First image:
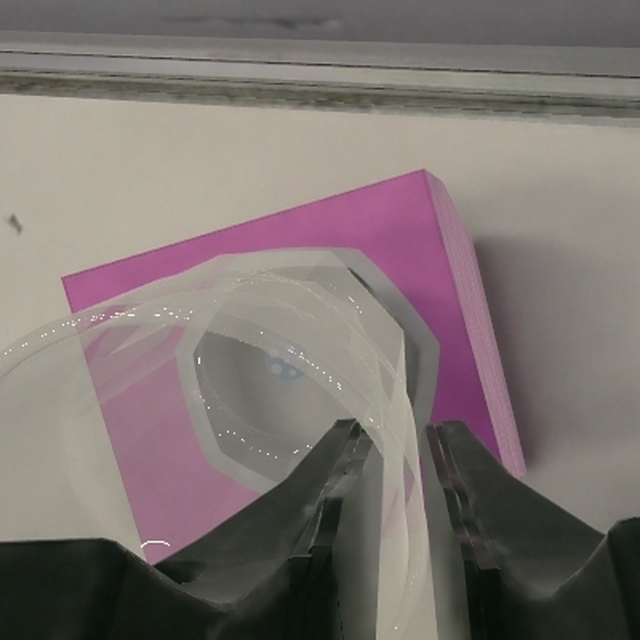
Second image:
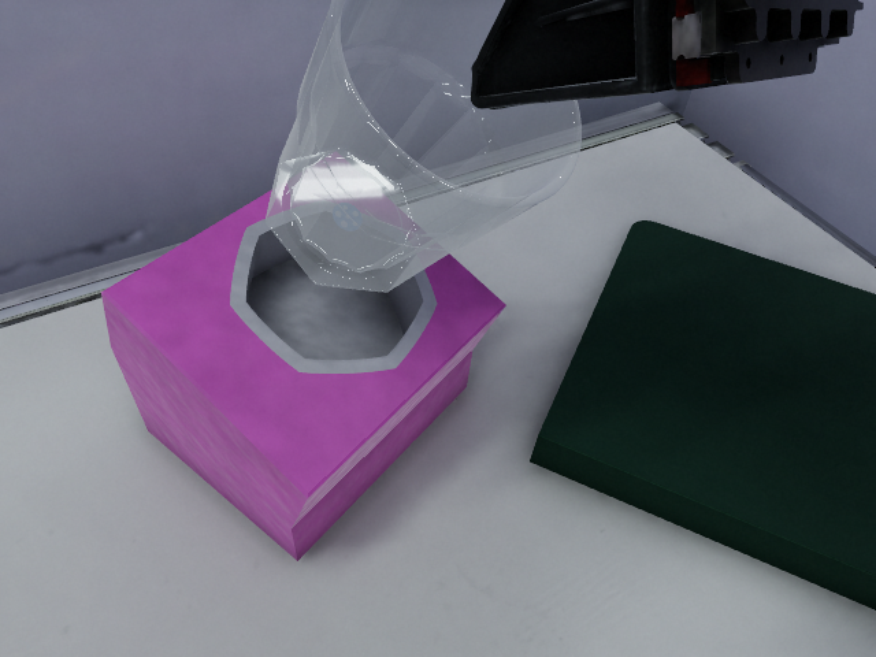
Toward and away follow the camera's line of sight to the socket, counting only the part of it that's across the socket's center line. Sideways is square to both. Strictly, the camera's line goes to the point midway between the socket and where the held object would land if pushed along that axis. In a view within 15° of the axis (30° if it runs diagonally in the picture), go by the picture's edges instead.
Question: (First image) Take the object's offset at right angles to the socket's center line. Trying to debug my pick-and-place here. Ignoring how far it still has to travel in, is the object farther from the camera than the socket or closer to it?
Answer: Closer
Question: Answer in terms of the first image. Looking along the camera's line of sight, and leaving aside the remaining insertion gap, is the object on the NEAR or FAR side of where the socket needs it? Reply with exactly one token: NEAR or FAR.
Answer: NEAR
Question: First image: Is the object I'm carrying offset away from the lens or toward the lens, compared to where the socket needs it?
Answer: It's offset toward the lens.
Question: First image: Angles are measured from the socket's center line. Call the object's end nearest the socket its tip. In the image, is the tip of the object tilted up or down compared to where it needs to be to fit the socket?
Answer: up
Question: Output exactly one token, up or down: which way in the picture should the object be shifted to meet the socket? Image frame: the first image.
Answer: down
